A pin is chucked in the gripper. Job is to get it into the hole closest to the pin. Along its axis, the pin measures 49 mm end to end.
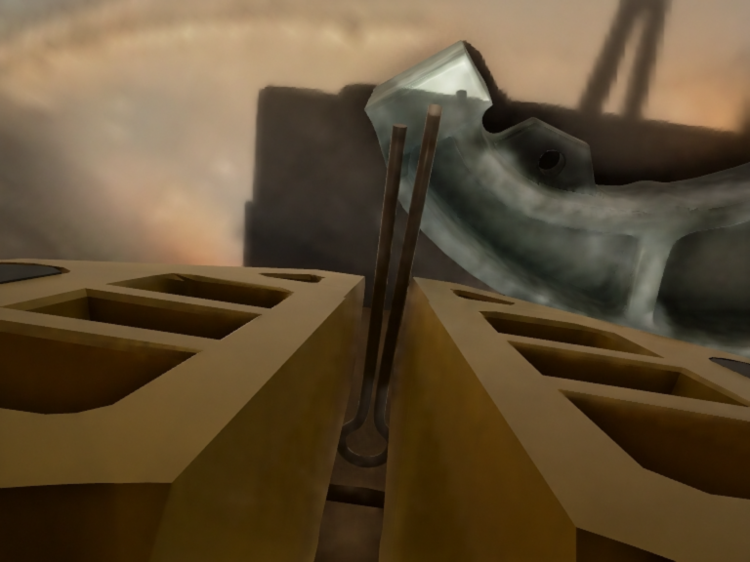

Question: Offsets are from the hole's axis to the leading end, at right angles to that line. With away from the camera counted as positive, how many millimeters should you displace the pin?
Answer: -3 mm
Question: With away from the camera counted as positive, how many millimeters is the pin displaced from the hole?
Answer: 3 mm
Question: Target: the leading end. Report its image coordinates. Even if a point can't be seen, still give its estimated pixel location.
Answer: [362, 466]
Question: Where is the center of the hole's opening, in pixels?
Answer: [356, 495]
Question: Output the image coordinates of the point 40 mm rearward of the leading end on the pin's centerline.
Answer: [405, 185]
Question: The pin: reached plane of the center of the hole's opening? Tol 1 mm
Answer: no
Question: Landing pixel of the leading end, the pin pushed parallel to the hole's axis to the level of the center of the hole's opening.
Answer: [360, 480]
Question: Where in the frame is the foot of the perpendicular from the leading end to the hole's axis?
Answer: [358, 481]
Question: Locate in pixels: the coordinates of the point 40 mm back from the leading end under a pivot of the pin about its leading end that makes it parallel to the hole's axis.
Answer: [400, 184]
